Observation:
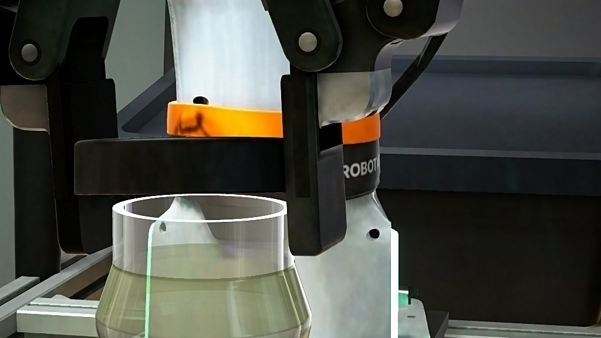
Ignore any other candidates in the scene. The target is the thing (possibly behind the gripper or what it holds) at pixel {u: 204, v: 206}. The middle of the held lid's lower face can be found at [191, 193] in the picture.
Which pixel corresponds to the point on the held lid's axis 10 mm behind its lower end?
[190, 147]
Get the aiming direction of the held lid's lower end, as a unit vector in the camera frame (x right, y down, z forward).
[0.01, 1.00, -0.01]
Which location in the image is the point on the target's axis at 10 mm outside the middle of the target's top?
[204, 162]
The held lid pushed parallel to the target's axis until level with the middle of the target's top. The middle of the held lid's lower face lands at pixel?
[191, 211]
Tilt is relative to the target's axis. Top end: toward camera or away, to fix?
toward
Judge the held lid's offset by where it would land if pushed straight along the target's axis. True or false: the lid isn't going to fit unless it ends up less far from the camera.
False
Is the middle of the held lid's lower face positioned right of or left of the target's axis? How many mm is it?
Left, 3 mm
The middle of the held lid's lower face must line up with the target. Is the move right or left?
Right
